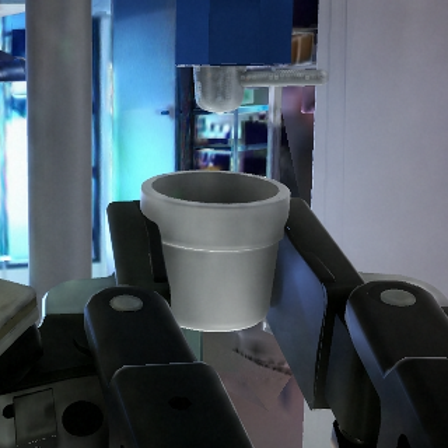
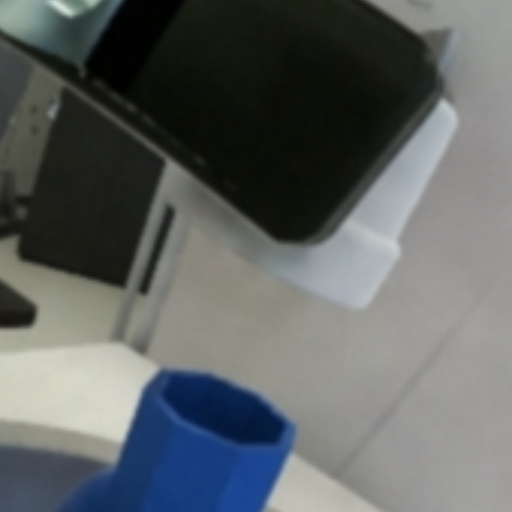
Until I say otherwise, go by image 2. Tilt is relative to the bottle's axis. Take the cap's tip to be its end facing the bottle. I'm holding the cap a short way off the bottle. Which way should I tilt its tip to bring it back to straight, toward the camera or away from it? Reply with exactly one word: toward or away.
toward
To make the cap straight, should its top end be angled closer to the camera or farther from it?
It should be angled farther from the camera.
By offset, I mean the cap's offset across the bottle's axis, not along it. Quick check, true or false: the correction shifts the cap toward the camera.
False
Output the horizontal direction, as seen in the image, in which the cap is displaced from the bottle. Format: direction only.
left
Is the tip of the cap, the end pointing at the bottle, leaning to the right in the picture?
No
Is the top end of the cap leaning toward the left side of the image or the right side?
Right side
